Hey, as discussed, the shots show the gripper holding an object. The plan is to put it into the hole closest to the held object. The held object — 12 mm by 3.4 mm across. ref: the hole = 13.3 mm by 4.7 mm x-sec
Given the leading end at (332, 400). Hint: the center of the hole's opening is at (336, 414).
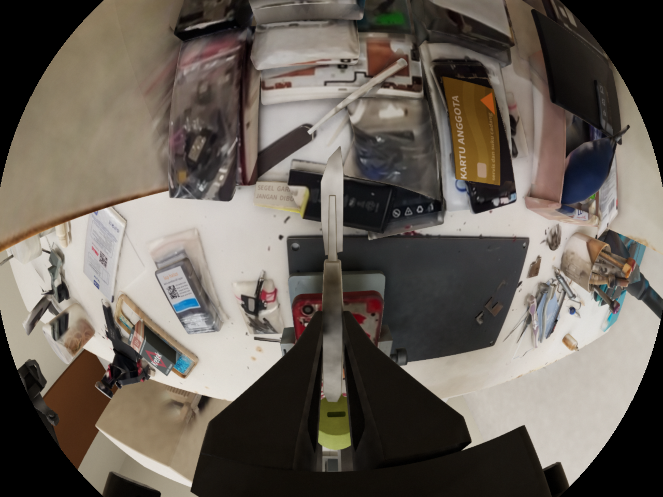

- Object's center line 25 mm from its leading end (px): (332, 378)
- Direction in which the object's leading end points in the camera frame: [0.00, 0.94, 0.33]
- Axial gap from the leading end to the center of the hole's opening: 20 mm
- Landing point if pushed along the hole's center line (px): (332, 414)
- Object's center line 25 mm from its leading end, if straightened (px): (332, 378)
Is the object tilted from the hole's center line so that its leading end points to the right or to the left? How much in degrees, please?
0°
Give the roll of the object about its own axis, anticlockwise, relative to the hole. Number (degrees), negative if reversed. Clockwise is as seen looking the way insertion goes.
-7
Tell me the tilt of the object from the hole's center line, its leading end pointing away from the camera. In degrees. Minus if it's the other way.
-1
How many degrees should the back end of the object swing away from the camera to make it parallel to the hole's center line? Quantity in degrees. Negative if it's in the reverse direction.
-1
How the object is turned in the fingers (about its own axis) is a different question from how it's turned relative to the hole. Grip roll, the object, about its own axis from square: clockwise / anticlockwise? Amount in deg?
6° clockwise
